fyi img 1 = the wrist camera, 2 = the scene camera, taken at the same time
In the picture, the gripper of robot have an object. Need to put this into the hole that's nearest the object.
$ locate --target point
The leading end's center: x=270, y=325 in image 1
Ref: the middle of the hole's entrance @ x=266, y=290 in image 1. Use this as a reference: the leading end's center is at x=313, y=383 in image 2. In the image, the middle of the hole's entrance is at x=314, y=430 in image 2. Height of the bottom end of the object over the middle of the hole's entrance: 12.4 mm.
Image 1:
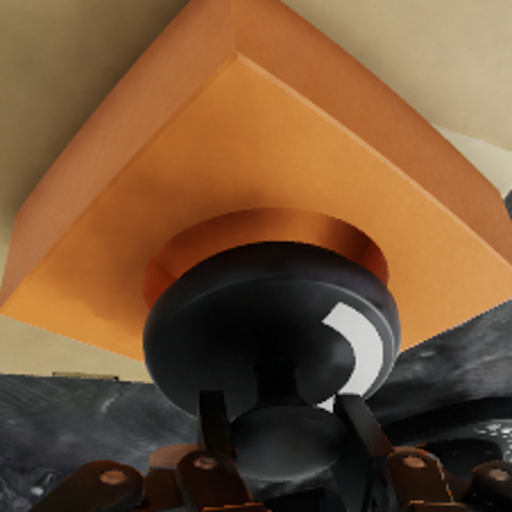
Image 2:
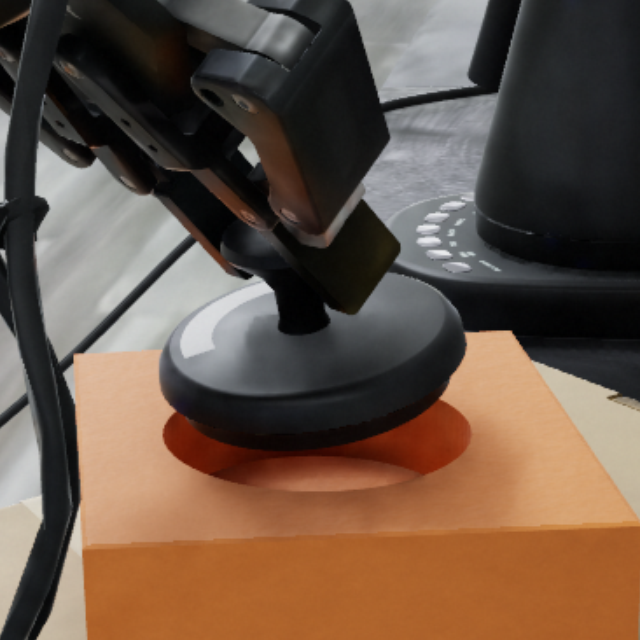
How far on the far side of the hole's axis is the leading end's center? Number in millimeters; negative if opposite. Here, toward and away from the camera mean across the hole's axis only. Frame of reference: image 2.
1
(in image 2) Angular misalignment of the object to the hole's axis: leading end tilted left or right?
right
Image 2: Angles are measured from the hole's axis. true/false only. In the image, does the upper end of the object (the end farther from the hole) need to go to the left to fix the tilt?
false
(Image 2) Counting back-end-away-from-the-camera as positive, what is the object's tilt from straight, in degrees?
-7 degrees
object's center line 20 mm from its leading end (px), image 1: x=276, y=378
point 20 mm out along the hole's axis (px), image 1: x=270, y=346
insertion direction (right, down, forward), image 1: [0.00, -0.90, 0.44]
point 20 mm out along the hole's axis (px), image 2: x=313, y=357
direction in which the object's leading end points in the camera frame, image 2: [0.24, 0.88, 0.41]
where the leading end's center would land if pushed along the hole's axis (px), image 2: x=314, y=429
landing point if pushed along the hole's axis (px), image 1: x=267, y=291
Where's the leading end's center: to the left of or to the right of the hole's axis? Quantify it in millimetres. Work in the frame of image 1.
1 mm right
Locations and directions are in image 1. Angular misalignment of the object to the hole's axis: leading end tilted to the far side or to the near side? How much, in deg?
10° to the far side
